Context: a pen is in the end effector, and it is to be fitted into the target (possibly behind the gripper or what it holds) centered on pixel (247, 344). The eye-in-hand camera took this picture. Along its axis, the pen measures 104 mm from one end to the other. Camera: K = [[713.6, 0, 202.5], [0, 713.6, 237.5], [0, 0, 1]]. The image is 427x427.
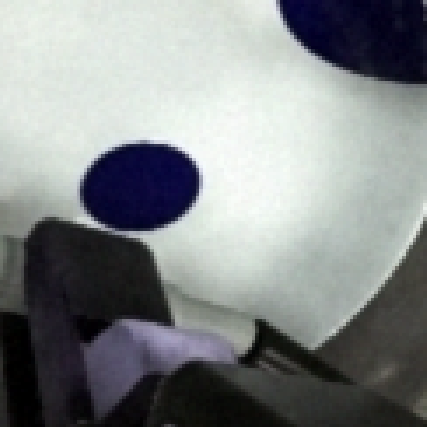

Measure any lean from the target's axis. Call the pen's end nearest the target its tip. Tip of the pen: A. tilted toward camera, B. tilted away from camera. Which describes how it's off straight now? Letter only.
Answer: B
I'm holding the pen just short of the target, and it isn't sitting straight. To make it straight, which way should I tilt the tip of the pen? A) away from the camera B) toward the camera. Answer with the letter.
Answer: B
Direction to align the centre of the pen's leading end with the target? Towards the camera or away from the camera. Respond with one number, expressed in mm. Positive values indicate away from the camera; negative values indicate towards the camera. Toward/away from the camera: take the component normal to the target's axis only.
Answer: 5.8
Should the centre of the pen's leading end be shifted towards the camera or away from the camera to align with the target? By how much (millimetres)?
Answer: away, 5.8 mm
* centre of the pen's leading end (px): (241, 333)
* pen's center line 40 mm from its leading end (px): (53, 284)
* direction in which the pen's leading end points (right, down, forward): [0.79, 0.27, 0.55]
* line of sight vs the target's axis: 54°
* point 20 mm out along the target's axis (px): (176, 296)
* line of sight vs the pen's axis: 52°
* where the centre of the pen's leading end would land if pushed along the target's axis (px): (264, 349)
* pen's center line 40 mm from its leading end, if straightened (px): (77, 223)
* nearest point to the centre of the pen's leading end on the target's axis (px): (224, 328)
